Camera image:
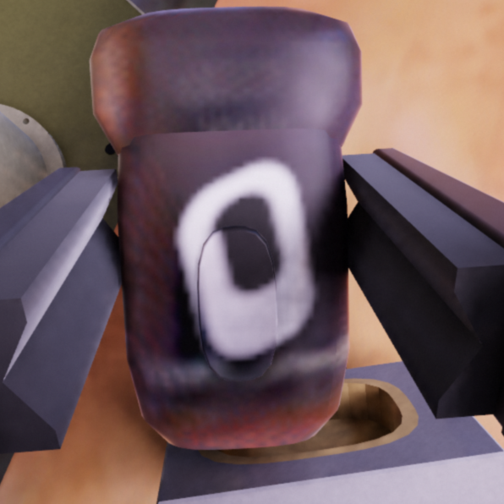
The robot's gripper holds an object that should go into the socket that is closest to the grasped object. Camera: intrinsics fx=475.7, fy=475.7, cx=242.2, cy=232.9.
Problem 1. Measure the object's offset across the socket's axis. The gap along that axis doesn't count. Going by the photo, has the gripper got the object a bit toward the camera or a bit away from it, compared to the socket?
A bit toward the camera, 6 mm.

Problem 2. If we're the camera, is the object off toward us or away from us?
toward us

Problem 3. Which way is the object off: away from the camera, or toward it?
toward

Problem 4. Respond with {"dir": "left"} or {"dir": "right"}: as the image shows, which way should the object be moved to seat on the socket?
{"dir": "right"}

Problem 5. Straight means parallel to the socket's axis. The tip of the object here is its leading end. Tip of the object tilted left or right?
Left

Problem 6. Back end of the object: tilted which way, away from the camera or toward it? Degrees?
Away from the camera, 6°

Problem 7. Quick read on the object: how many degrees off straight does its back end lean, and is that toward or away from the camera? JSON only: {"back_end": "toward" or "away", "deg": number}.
{"back_end": "away", "deg": 6}
